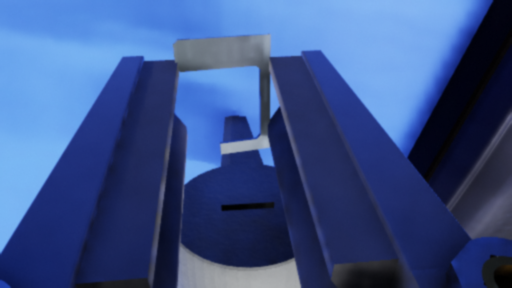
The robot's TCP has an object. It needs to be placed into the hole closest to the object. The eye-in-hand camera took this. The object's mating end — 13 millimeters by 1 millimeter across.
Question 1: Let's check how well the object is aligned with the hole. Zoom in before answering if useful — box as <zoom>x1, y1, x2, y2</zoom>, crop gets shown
<zoom>110, 0, 350, 240</zoom>
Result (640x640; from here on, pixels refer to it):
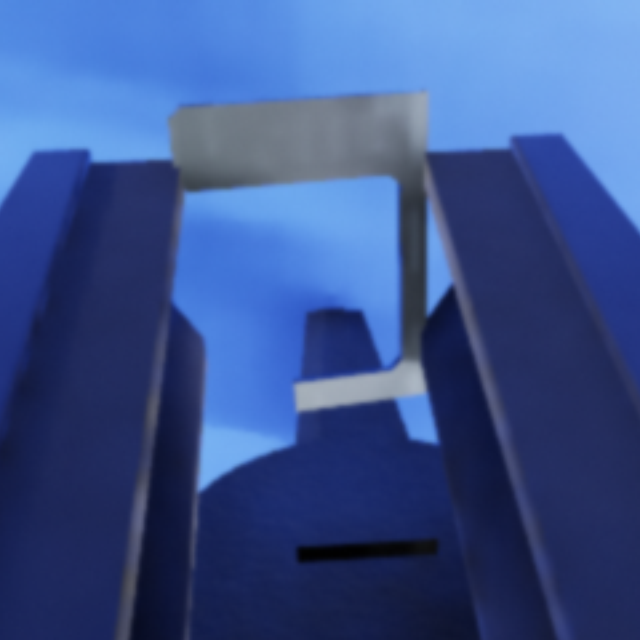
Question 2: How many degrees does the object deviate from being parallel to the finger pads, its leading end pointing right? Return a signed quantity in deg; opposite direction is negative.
0
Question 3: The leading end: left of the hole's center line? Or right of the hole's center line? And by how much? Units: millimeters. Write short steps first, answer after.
Leading end at (361, 400), hole at (368, 550)
Gap along the axis ≈ 14.8 mm
Pushed straight in, it lands at (360, 520)
Its miss has a component of 8.1 px left
Scale that way ≈ 9.76 px/mm
Offset = 8.1 / 9.76 = 0.8 mm
Answer: 0.8 mm left
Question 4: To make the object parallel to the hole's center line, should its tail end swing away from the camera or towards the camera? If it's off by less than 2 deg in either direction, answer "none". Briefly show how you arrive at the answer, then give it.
If it were straight, the object would be seen about 58° from end-on
It's seen about 63° from end-on
Its tail end leans 63 - 58 = 5° away from the camera, so its leading end points towards the camera
Answer: towards
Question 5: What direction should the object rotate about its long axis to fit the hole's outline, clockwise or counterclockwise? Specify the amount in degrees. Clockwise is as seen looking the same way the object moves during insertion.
10 deg clockwise
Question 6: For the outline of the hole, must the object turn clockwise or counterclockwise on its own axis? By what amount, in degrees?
10 deg clockwise
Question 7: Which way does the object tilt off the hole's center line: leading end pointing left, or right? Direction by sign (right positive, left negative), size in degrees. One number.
1
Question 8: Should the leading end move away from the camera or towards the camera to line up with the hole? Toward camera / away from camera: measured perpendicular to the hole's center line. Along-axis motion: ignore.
towards
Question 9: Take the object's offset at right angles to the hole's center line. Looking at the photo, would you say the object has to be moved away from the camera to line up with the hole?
No
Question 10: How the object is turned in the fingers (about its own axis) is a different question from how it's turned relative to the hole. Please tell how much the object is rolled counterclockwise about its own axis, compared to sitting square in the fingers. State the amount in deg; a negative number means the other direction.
10
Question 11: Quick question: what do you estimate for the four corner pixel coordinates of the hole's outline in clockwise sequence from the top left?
(296, 547), (438, 538), (441, 553), (297, 562)
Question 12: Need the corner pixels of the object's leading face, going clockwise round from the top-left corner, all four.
(294, 407), (423, 389), (426, 393), (296, 411)
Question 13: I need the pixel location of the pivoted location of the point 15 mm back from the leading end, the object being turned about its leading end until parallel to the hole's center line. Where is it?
(361, 257)
